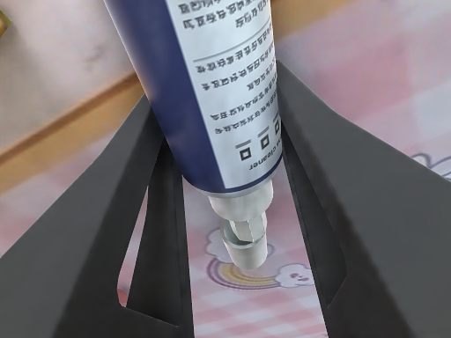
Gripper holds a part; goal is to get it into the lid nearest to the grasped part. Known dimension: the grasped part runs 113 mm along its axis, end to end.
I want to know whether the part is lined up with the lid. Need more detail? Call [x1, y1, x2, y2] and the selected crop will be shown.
[190, 110, 350, 270]
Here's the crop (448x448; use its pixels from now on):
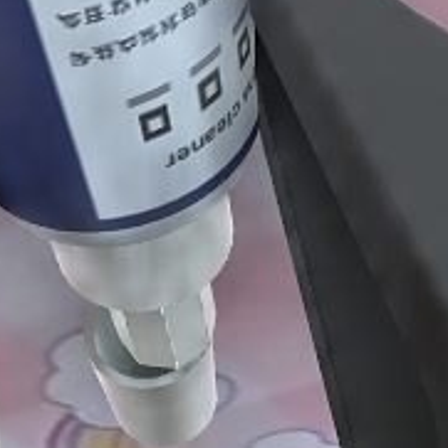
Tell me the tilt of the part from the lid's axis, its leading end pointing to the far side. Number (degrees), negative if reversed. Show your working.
If it were straight, the part would be seen about 31° from end-on
It's seen about 32° from end-on
Its back end leans 32 - 31 = 1° to the far side, so its leading end points to the near side
Answer: -1
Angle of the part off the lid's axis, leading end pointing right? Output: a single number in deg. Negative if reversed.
1
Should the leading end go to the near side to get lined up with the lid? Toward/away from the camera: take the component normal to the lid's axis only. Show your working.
Leading end at (167, 325), lid at (146, 330)
Gap along the axis ≈ 2.9 mm
Pushed straight in, it lands at (169, 335)
Its miss has a component of 11.0 px to the near side
Scale that way ≈ 6.1 px/mm
Offset = 11.0 / 6.1 = 1.8 mm
Answer: No
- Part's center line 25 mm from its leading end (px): (138, 217)
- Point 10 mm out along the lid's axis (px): (137, 293)
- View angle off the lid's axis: 31°
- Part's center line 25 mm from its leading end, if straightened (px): (143, 220)
